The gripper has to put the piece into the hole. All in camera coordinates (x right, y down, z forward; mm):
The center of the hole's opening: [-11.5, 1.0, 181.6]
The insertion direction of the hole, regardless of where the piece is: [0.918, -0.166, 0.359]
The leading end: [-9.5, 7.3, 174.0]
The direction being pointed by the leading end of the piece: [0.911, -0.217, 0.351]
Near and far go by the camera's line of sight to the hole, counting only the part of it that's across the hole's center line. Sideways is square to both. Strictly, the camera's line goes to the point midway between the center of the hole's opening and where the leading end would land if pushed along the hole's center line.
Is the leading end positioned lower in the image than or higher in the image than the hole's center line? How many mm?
6.7 mm lower
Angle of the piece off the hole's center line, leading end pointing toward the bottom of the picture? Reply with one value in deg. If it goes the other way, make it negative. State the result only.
-3
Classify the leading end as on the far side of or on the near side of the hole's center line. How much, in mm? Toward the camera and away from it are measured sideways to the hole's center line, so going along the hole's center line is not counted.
7.4 mm to the near side
